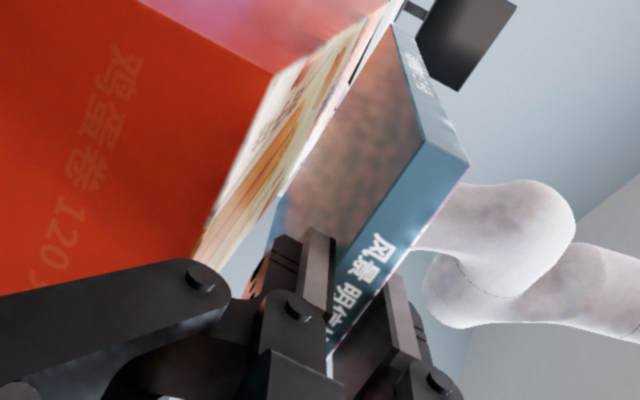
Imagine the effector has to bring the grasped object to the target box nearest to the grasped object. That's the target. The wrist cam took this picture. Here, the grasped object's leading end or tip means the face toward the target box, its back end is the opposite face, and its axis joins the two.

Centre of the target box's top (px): [306, 127]
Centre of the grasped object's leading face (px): [320, 185]
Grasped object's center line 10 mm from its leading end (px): [346, 199]
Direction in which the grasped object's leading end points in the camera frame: [-0.86, -0.48, -0.17]
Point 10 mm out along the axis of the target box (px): [329, 140]
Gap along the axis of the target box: 16 mm
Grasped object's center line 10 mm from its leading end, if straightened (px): [347, 199]
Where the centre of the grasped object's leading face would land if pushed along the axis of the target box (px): [279, 162]
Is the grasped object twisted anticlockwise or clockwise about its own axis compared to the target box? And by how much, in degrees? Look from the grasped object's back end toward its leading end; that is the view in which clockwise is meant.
Clockwise, 1°
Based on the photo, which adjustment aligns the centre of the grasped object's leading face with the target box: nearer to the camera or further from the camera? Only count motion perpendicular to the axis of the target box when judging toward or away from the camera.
Further
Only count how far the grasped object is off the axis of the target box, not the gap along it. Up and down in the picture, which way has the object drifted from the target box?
Down
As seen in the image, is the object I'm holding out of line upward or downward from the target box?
downward
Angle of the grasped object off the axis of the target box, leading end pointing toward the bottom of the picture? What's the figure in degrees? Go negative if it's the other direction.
-1
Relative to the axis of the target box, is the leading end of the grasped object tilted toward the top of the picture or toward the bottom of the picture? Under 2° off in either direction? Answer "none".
none
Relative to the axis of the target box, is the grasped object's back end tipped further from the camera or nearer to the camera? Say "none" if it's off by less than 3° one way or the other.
Further
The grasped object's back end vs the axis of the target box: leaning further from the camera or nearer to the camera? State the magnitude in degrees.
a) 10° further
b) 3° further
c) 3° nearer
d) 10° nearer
a
